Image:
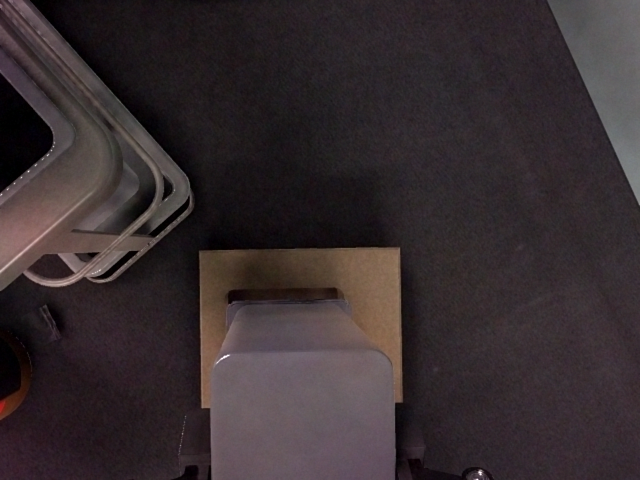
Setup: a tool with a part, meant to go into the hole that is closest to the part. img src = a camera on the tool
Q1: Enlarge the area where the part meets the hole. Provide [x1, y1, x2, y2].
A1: [130, 150, 460, 480]
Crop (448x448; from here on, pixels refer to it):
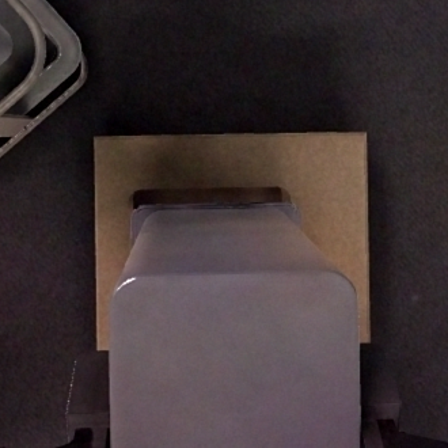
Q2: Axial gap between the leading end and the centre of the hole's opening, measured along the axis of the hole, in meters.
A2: Can't tell exactly when looking along the axis: about 0.0000 to 0.0270 m. A look from the side would settle it.
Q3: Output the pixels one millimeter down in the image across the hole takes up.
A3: 3.1
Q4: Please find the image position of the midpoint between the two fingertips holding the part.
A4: [231, 395]
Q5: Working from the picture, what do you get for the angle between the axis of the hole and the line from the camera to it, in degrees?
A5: 10 deg
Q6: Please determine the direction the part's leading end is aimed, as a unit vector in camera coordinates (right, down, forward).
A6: [-0.07, 0.01, 1.00]
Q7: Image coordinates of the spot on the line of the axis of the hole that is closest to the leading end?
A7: [213, 300]
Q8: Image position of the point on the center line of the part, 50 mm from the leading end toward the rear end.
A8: [223, 347]
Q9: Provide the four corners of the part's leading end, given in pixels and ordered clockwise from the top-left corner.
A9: [130, 204], [300, 201], [303, 410], [133, 416]
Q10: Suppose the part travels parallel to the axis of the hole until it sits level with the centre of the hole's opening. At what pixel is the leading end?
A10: [215, 295]
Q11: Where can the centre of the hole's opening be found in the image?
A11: [211, 288]
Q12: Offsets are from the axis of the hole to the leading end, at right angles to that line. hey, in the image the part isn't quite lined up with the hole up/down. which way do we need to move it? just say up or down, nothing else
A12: up
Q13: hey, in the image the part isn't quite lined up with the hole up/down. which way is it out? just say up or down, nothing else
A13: down
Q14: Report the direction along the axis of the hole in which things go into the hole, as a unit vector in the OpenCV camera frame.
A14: [-0.08, 0.01, 1.00]
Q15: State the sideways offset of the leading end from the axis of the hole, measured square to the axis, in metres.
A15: 0.0026 m
